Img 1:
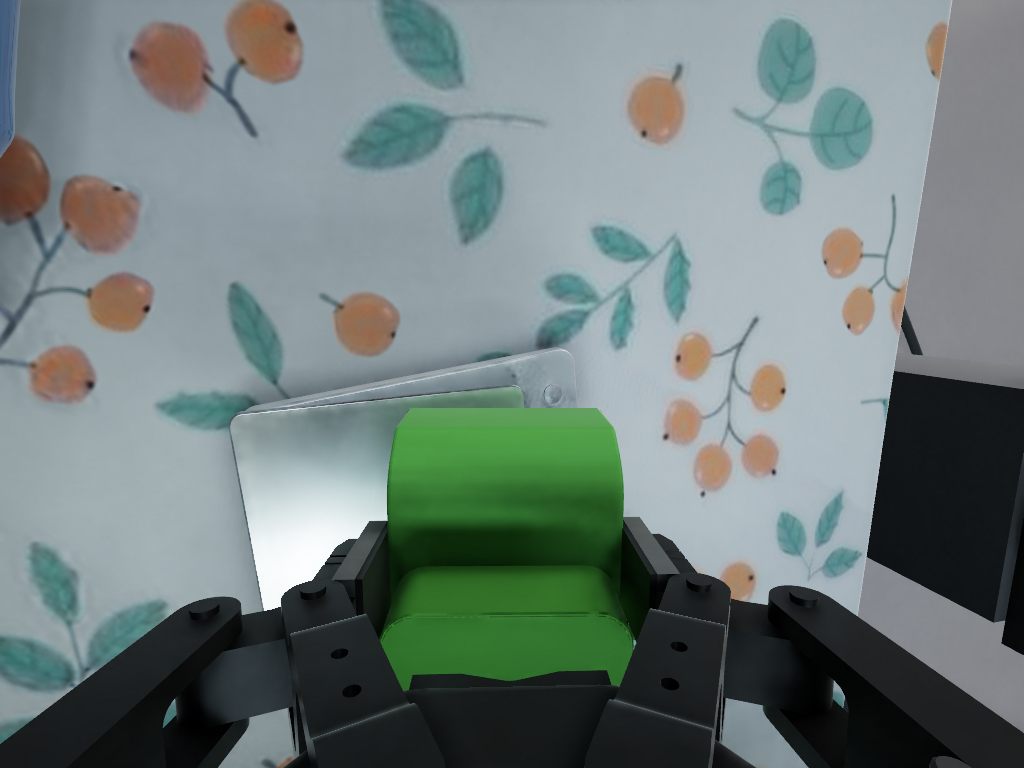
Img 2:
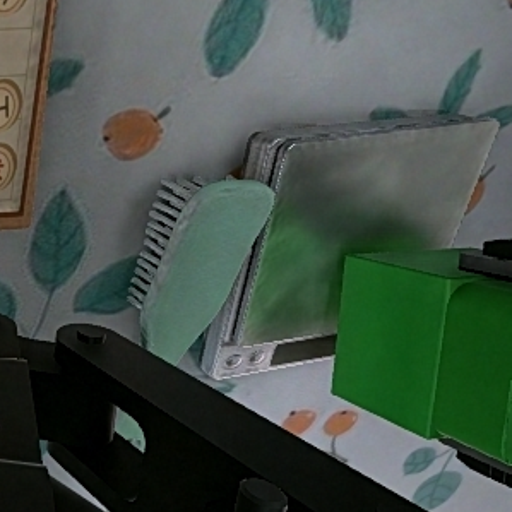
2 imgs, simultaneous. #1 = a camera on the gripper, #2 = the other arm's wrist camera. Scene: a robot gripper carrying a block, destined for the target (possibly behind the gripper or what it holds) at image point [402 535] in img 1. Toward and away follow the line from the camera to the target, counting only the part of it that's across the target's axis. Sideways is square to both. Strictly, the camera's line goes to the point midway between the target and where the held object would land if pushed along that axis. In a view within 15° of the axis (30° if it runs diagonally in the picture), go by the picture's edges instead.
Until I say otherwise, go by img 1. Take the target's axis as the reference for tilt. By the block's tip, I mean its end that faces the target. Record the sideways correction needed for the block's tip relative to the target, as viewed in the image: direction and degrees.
Left, 14°
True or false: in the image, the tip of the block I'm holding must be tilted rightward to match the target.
False
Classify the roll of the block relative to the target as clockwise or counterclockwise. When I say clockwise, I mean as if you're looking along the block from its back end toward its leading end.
clockwise
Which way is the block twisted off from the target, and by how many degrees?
Clockwise, 5°
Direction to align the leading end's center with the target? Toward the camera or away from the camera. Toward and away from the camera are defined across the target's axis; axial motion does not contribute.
away
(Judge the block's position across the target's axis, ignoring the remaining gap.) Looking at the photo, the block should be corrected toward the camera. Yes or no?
No
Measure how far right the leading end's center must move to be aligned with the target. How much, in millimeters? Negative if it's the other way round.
-36.4
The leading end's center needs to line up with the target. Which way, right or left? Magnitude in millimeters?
left, 36.4 mm
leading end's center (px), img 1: (504, 498)
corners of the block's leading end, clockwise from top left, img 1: (408, 407), (599, 407), (593, 583), (414, 584)
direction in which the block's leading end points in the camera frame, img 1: [-0.02, -0.18, 0.98]
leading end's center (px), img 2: (399, 320)
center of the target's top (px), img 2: (363, 239)
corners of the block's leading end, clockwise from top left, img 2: (345, 254), (469, 246), (450, 382), (330, 394)
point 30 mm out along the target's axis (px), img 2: (437, 272)
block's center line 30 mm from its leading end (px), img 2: (481, 346)
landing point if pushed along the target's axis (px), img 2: (367, 302)
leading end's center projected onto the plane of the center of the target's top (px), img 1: (494, 484)
